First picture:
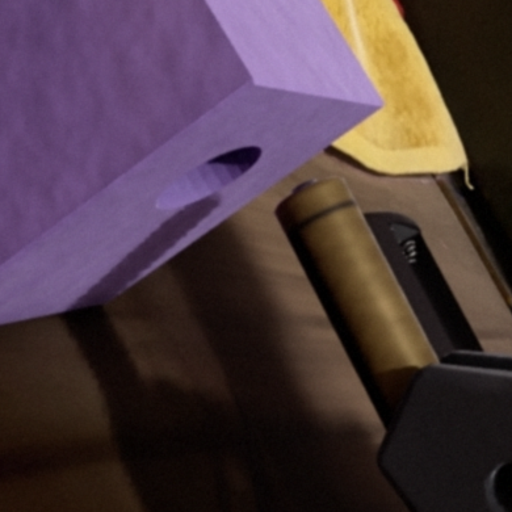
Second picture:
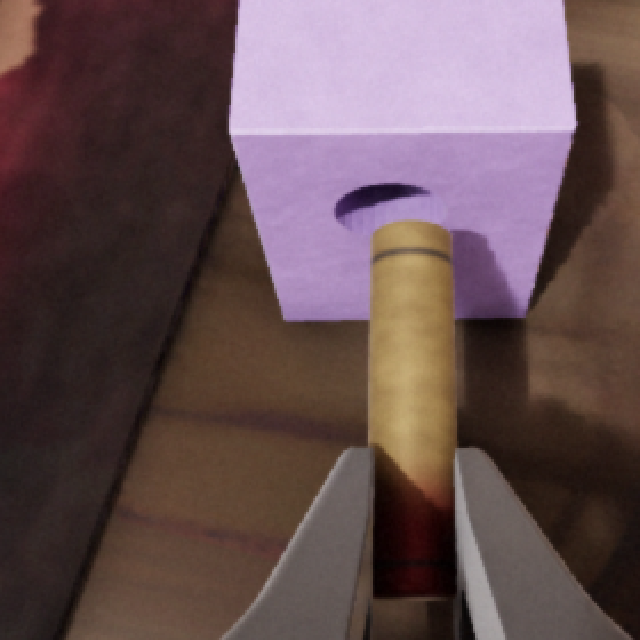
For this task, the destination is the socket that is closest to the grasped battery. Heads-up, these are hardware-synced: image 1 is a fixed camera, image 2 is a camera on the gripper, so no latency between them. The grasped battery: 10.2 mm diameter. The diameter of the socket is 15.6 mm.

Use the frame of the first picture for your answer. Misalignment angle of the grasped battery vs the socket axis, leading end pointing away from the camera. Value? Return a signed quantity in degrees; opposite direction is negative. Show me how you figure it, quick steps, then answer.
If it were straight, the grasped battery would be seen about 77° from end-on
It's seen about 78° from end-on
Its back end leans 78 - 77 = 1° further from the camera, so its leading end points nearer to the camera
Final answer: -1
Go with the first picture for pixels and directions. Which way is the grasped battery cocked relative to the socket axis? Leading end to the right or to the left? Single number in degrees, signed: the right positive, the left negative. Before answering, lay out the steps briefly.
Leading end at x=303, y=185
20 mm back along its center line: x=371, y=317
If it were straight, that would be at x=380, y=311
The difference has a component of 10.1 px to the left
At about 7.6 px/mm, that's 10.1 / 7.6 = 1.3 mm
Its back end leans asin(1.3 / 20) = 4° that way, so its leading end points to the right
Final answer: 4
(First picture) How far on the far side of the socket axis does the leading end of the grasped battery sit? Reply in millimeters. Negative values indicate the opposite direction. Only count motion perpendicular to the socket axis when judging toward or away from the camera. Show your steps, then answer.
The first picture: leading end at x=303, y=185, socket at x=209, y=178
The second picture: leading end at x=411, y=226, socket at x=390, y=212
Let g be the gap along the axis, d the offset away from the first picture's camera, and s the offset to the right in the first picture
s ≈ 10.1 mm
In the first picture it looks 6.9 mm out along the axis: 0.96 g + 0.27 d - 0.01 s = 6.9
In the second picture it looks 2.6 mm across the axis (right is positive): 0.92 d + 0.39 s = 2.6
Solving: g = 7.7 mm, d = -1.5 mm
Final answer: -1.5
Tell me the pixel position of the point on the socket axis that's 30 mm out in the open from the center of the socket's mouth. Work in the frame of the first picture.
x=324, y=368
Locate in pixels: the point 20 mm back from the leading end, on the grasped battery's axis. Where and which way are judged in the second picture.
x=412, y=380
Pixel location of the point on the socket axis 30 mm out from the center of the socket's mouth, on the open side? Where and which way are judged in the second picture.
x=392, y=422
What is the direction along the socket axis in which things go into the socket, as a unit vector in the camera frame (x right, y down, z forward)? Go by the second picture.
[-0.02, -0.88, 0.47]
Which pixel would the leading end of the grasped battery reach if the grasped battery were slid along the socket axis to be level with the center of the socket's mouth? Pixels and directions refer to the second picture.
x=410, y=175
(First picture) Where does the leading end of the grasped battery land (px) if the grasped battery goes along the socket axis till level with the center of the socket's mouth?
x=275, y=138
